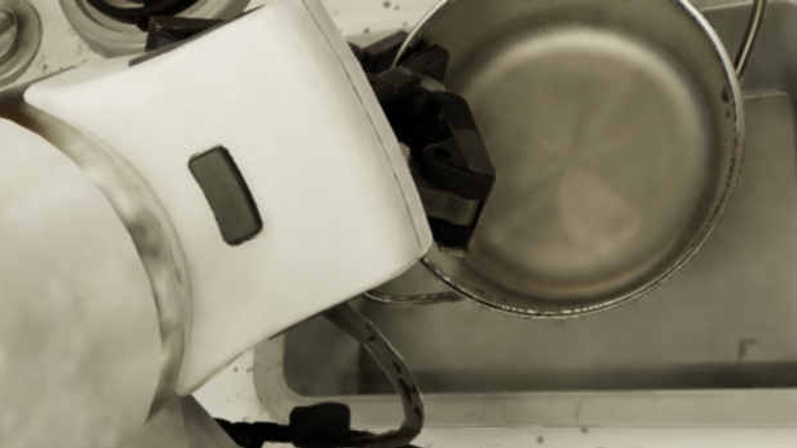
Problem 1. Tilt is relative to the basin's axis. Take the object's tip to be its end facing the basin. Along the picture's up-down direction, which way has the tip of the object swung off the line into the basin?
Upward
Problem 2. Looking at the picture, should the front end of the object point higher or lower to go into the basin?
lower
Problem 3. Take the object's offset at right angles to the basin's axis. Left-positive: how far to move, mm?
20 mm
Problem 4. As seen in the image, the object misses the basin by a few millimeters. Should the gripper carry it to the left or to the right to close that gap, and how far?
To the left, 20 mm
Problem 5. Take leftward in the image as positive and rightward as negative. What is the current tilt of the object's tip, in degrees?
5°
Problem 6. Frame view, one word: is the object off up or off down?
up
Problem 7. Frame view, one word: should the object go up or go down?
down
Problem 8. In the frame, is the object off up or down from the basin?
up
